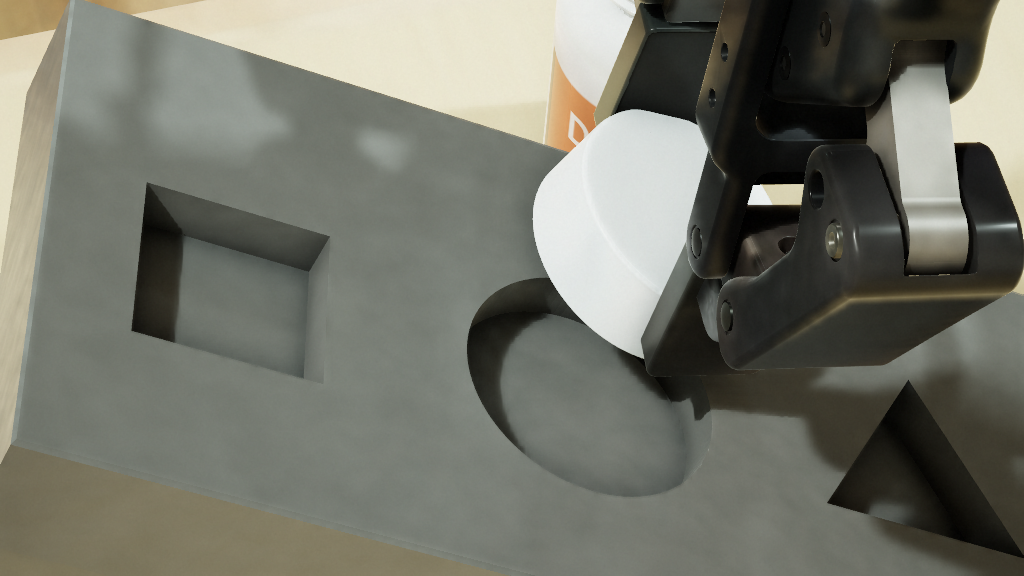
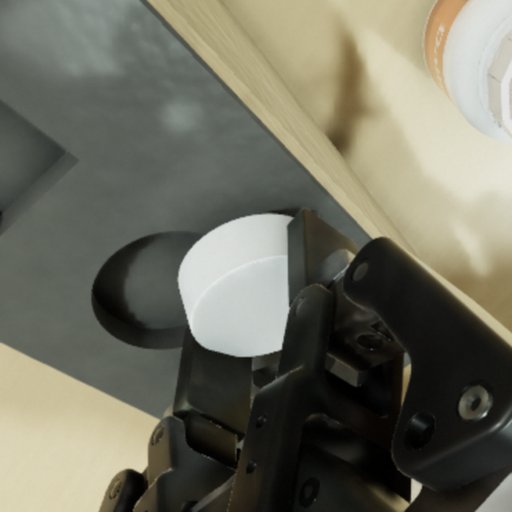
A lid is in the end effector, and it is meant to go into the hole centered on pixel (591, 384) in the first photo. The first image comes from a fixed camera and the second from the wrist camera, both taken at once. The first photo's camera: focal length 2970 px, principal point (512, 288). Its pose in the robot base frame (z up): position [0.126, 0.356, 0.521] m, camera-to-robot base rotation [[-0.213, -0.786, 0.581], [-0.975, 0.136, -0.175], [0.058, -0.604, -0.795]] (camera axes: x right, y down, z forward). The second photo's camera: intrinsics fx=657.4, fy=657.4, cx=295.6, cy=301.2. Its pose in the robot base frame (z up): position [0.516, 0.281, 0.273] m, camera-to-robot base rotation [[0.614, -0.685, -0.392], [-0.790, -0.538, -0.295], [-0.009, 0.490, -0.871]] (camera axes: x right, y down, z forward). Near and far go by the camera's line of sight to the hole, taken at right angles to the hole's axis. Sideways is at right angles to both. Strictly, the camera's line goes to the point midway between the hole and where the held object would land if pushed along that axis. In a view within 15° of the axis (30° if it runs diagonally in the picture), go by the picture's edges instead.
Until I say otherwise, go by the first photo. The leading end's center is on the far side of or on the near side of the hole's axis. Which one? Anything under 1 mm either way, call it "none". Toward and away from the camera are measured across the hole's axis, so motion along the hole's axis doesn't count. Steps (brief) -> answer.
The first photo: leading end at (634, 259), hole at (591, 384)
The second photo: leading end at (251, 268), hole at (171, 294)
Let g be the gap along the axis, d the offset away from the first photo's camera, and s the offset to the right in the first photo
s ≈ -6.7 mm
In the first photo it looks 23.1 mm out along the axis: 0.73 g + 0.68 d + 0.01 s = 23.1
In the second photo it looks 24.6 mm across the axis (right is positive): 0.99 d + 0.13 s = 24.6
Solving: g = 7.8 mm, d = 25.7 mm
Final answer: far side

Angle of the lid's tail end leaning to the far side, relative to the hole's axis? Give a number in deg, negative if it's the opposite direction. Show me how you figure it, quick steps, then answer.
Leading end at (634, 259)
10 mm back along its center line: (665, 230)
If it were straight, that would be at (659, 224)
The difference has a component of 0.2 px to the near side
At about 3.59 px/mm, that's 0.2 / 3.59 = 0.1 mm
Its tail end leans asin(0.1 / 10) = 1° that way, so its leading end points to the far side
Final answer: -1

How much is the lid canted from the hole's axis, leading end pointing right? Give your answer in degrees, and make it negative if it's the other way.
-9
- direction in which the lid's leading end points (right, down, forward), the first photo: [-0.53, 0.51, 0.68]
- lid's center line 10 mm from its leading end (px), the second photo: (260, 293)
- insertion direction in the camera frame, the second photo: [-0.28, -0.65, 0.70]
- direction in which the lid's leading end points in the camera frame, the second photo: [-0.30, -0.75, 0.59]
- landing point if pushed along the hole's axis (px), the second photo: (245, 253)
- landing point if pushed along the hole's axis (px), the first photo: (616, 284)
